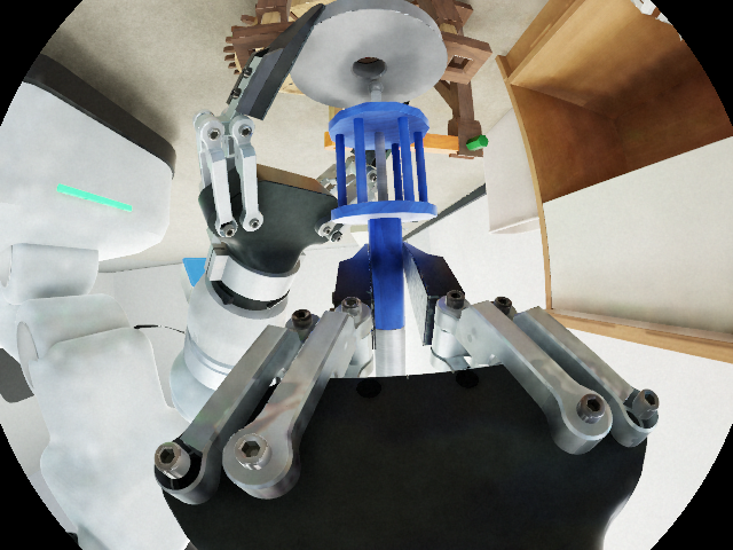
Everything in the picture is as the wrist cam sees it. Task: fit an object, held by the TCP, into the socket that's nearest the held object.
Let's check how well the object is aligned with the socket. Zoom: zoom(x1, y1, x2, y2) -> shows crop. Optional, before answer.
zoom(310, 20, 430, 140)
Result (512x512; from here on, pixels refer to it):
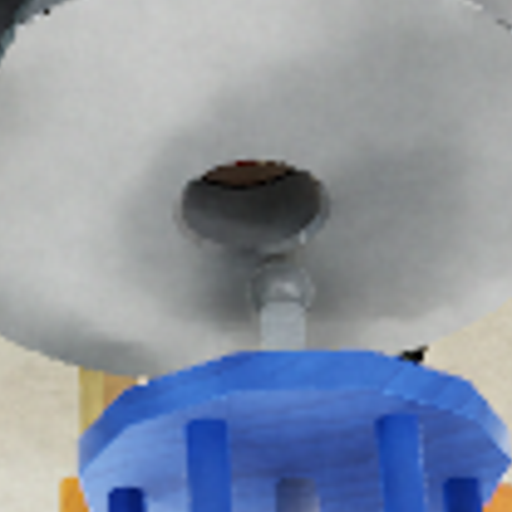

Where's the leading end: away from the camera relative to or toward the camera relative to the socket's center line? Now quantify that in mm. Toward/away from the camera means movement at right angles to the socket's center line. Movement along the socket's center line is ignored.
9.4 mm away

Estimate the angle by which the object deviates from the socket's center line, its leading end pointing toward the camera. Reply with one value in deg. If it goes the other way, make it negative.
6

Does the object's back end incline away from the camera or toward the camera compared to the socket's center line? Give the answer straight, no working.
away

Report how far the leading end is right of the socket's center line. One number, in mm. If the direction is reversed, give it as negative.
2.2

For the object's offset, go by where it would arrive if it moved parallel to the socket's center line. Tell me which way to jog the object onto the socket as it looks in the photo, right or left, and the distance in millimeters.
Left, 2.2 millimeters
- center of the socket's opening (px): (252, 210)
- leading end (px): (277, 266)
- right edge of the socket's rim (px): (326, 203)
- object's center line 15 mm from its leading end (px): (285, 363)
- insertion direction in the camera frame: [-0.08, -1.00, 0.00]
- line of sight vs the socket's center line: 47°
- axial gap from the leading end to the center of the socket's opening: 2.1 mm
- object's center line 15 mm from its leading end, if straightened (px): (289, 356)
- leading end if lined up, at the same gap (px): (253, 222)
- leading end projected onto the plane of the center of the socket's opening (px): (276, 255)
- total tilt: 6°
